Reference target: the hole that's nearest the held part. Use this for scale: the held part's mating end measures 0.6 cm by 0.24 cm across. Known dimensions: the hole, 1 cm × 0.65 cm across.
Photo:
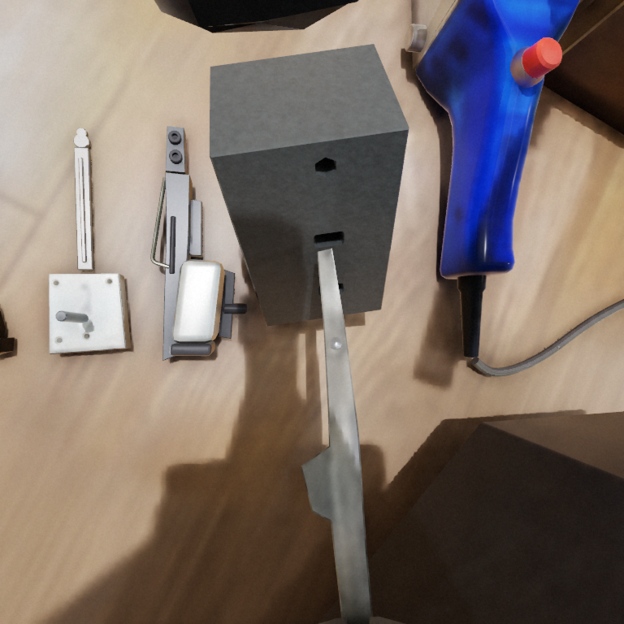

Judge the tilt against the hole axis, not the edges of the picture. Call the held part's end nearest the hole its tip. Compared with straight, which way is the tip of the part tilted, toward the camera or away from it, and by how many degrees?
Toward the camera, 8°

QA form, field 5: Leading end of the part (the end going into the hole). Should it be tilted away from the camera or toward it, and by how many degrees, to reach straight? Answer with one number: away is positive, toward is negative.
8°

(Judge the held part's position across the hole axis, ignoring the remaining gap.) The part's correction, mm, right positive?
2.0 mm

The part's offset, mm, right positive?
-2.0 mm

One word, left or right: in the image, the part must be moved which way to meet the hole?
right

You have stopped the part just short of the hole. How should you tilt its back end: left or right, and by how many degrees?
Right, 4°
